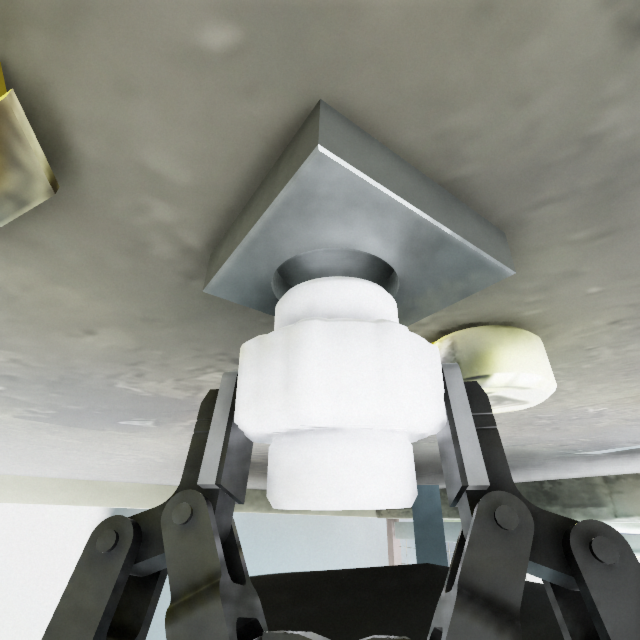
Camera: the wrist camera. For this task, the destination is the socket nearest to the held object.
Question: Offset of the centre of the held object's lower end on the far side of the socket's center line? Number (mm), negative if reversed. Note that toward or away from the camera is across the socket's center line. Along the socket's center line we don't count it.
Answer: 4
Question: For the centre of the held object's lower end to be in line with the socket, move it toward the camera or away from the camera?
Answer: toward
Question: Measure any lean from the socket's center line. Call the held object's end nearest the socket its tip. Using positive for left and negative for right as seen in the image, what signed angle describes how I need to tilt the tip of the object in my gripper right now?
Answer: -2°
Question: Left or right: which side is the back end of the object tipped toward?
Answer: Right
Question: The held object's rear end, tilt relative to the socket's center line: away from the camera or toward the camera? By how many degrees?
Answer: 4 degrees away
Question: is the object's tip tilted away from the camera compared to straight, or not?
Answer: no
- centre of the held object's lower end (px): (335, 305)
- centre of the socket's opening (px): (334, 289)
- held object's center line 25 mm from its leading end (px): (337, 372)
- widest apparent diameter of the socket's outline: 128 px
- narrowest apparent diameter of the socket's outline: 71 px
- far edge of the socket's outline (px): (334, 319)
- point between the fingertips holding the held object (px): (339, 383)
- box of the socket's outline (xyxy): [271, 247, 399, 319]
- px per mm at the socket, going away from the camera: 1.6
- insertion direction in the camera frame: [0.03, -0.88, 0.48]
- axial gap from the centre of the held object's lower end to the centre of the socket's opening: 4 mm
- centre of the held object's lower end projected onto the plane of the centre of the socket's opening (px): (335, 295)
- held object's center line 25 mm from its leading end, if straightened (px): (335, 370)
